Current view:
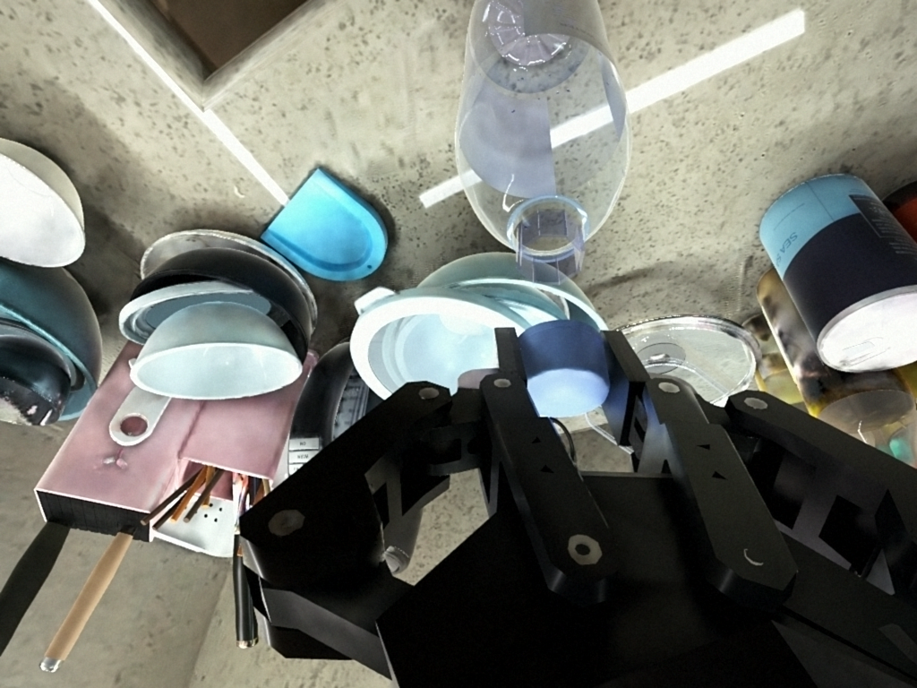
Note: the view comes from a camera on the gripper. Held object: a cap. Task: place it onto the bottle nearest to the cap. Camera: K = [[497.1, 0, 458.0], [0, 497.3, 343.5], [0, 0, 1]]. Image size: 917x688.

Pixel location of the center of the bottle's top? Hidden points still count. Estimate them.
(549, 260)
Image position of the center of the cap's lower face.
(557, 348)
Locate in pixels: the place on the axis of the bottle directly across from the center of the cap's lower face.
(554, 321)
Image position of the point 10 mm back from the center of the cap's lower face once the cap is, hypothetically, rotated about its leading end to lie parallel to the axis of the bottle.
(559, 372)
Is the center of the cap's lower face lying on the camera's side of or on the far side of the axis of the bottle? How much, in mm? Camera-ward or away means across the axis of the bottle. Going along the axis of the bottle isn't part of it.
13.4 mm to the far side
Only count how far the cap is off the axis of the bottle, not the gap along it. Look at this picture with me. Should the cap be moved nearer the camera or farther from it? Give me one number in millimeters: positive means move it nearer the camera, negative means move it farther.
+13.4 mm
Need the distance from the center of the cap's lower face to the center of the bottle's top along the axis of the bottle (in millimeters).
29.4
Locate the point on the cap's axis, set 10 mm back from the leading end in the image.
(559, 372)
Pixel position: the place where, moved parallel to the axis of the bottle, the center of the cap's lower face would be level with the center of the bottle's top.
(552, 288)
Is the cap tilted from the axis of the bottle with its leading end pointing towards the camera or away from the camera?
towards
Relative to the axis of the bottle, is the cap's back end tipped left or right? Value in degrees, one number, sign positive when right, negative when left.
1
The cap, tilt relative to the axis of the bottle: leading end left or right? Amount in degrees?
1° left
